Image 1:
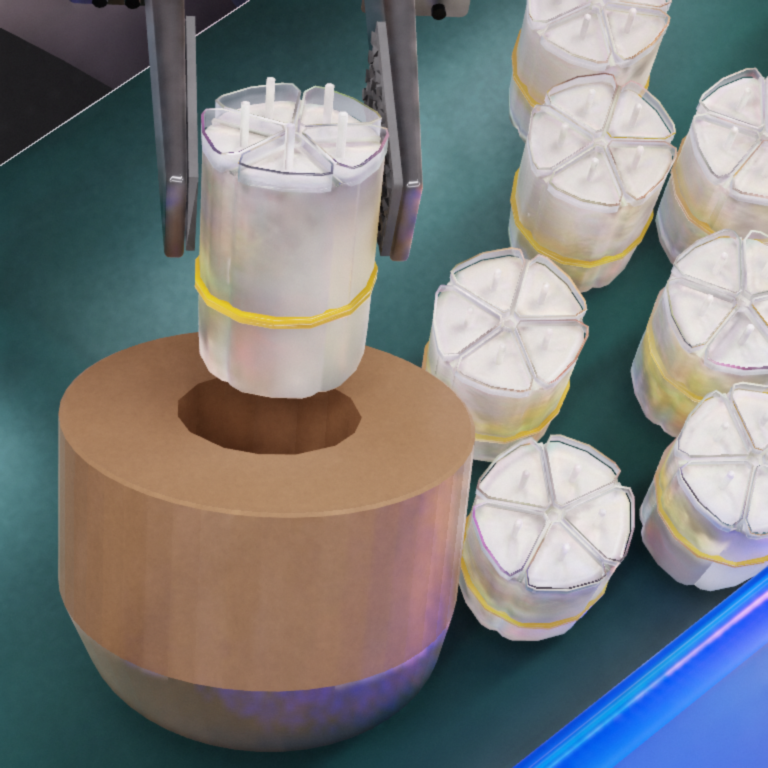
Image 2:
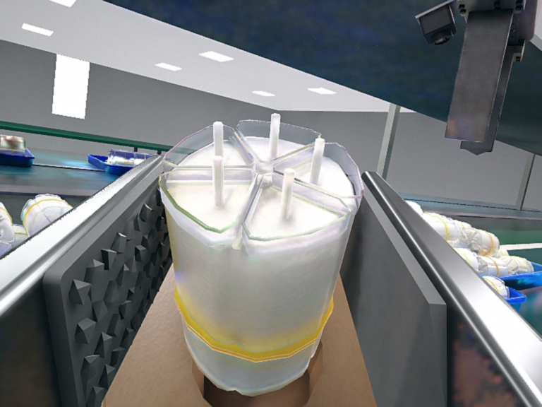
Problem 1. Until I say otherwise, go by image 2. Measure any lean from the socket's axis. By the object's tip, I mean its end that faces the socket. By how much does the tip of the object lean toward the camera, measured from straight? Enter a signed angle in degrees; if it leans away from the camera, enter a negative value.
11°

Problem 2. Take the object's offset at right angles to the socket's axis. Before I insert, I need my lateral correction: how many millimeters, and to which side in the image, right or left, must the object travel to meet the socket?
1.7 mm, right

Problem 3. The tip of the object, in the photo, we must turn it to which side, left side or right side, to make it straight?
right

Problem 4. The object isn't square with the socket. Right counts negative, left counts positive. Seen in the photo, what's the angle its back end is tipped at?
-2°
